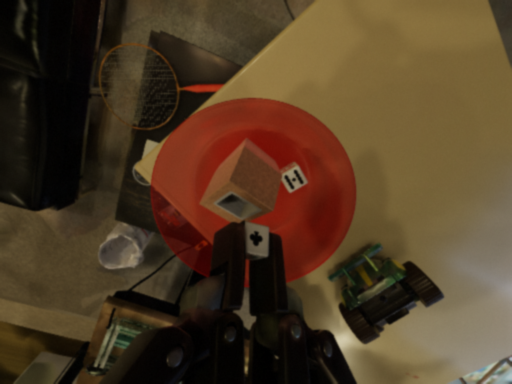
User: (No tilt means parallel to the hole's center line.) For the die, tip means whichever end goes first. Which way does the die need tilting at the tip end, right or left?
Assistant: Right

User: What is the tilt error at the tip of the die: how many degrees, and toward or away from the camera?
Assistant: 7.5° toward the camera

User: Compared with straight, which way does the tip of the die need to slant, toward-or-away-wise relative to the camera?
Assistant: Away from the camera

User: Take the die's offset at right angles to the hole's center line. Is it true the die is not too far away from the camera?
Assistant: No

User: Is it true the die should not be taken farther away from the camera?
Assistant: Yes

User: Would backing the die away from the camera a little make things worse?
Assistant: Yes

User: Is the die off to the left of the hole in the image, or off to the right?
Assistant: It's off to the right.

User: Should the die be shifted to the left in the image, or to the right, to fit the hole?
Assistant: It should be shifted to the left.

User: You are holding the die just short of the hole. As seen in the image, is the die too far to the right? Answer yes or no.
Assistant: Yes
